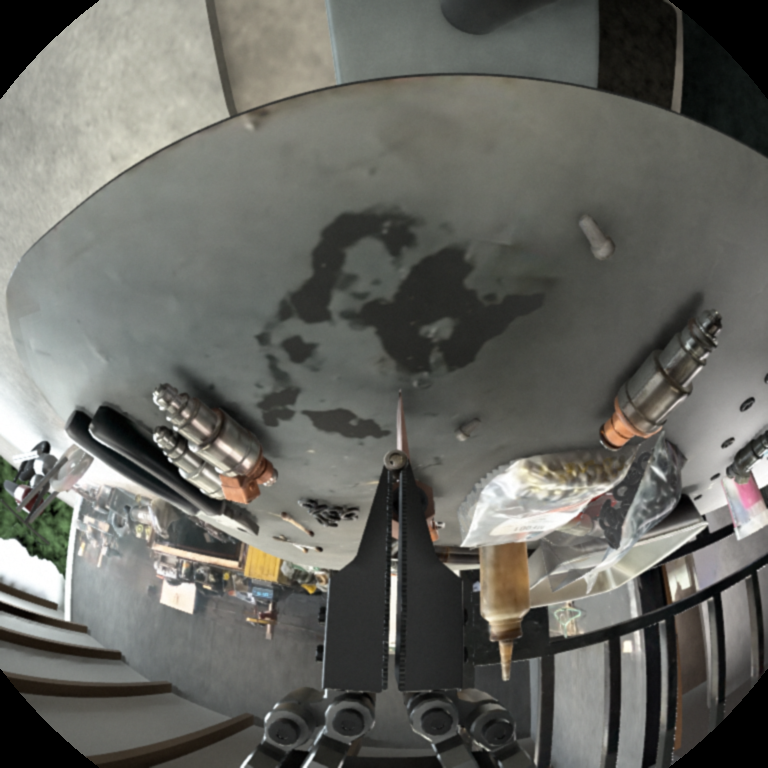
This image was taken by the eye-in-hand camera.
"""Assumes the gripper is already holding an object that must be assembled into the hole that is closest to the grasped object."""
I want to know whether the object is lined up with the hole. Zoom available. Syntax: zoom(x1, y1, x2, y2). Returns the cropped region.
zoom(310, 430, 450, 570)
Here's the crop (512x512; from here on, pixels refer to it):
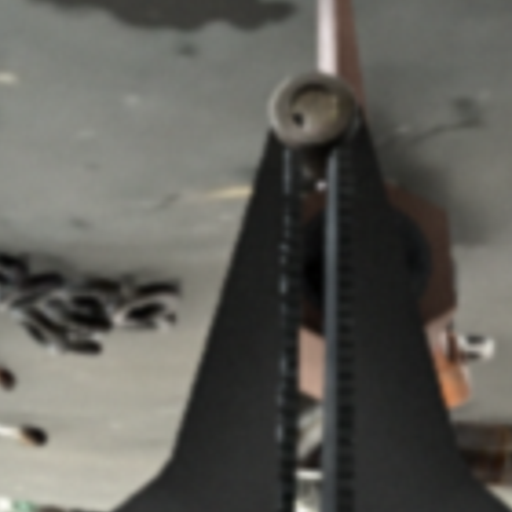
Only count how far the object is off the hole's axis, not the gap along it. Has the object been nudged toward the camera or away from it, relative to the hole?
Away from it
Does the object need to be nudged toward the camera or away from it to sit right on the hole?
Toward it
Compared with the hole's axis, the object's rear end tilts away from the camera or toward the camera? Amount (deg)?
toward, 10°
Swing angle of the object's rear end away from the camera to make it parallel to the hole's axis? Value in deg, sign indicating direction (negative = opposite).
+10
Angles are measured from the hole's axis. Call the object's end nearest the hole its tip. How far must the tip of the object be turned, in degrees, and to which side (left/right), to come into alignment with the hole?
7 degrees, left
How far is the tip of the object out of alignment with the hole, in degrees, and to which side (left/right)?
7 degrees, right
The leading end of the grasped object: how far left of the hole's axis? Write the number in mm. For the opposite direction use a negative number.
+4.5
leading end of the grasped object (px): (329, 166)
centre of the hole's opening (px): (362, 261)
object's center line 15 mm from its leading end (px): (313, 107)
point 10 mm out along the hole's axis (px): (376, 216)
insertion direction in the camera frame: [-0.04, 0.64, 0.77]
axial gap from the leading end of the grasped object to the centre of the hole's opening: 1.2 mm
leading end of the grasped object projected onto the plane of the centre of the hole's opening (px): (328, 172)
